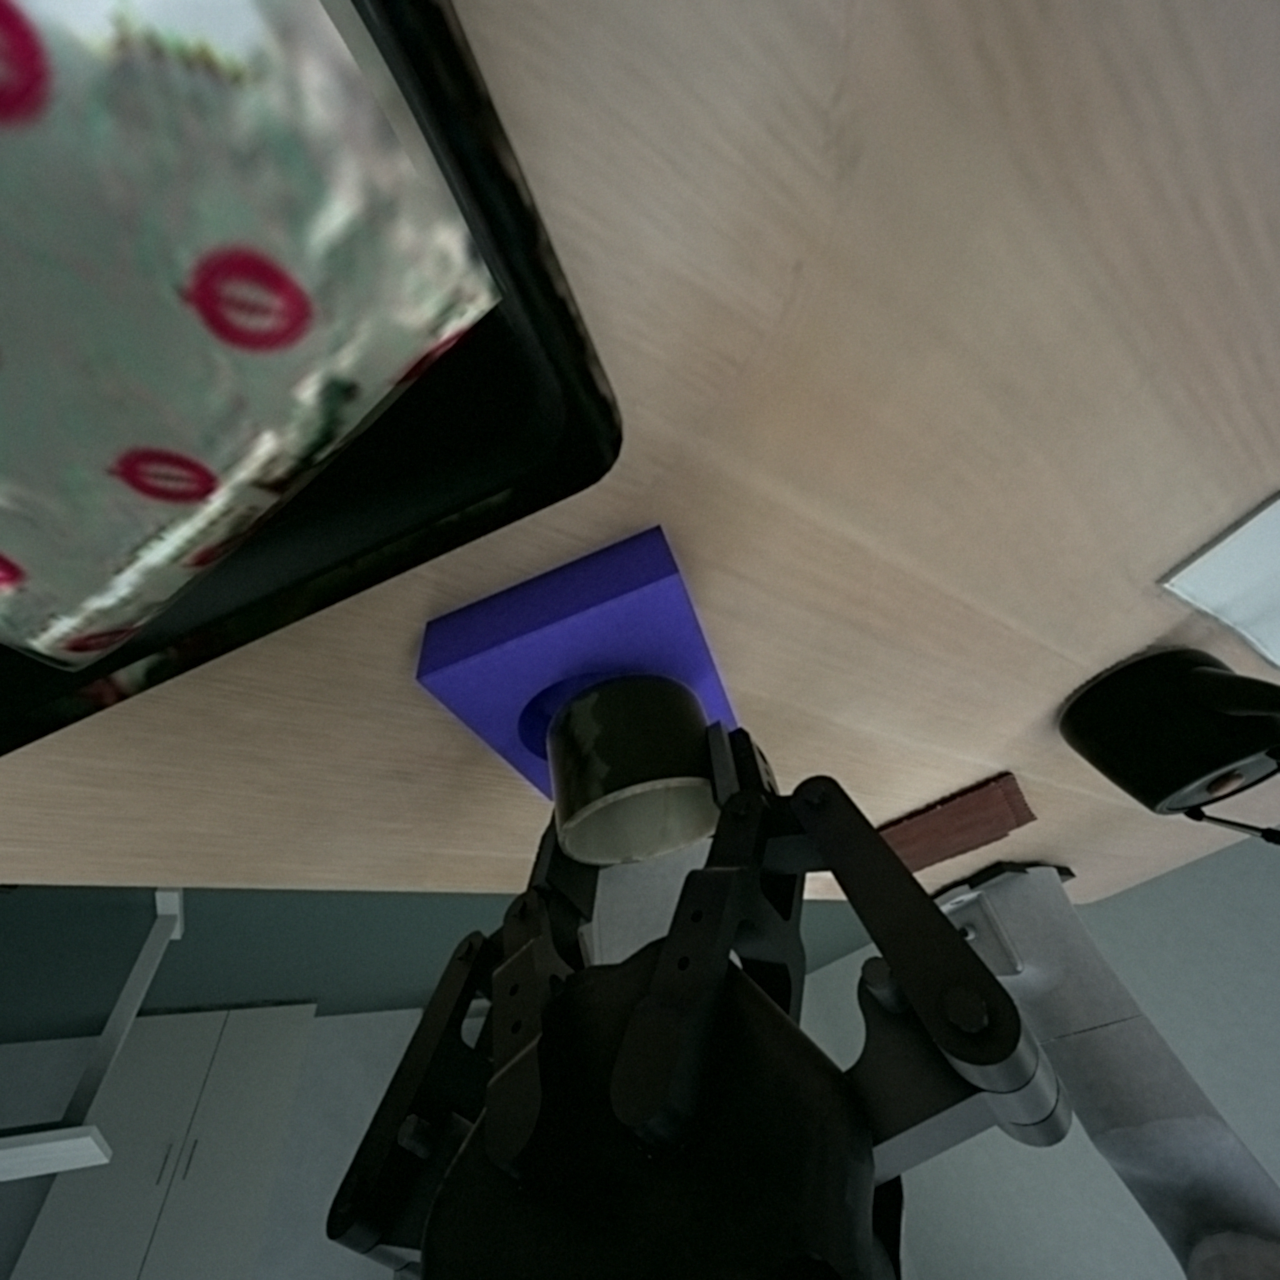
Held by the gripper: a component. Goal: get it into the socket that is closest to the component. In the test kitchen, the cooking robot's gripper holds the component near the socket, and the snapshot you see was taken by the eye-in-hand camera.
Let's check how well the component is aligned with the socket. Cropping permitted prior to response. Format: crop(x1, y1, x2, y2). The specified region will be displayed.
crop(380, 560, 780, 960)
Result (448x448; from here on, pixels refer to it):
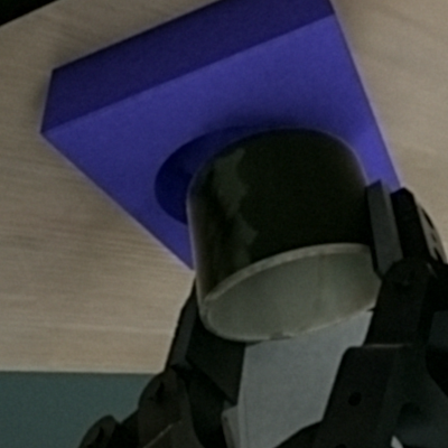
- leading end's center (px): [272, 173]
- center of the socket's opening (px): [240, 183]
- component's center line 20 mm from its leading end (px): [284, 226]
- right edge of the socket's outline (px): [323, 167]
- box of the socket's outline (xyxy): [153, 125, 323, 230]
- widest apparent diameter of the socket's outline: 171 px
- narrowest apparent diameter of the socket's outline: 103 px
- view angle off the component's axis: 56 deg
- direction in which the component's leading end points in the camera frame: [-0.21, -0.71, 0.67]
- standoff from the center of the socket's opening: 9.7 mm
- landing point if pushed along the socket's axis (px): [267, 151]
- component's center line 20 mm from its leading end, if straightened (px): [282, 224]
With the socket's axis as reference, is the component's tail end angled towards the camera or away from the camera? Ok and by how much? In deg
3 deg away
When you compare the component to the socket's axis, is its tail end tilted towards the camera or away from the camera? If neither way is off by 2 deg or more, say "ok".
away
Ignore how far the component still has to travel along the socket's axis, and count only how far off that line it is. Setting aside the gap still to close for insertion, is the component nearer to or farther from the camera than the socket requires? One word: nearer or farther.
nearer
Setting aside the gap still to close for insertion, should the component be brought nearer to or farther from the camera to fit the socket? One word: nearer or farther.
farther
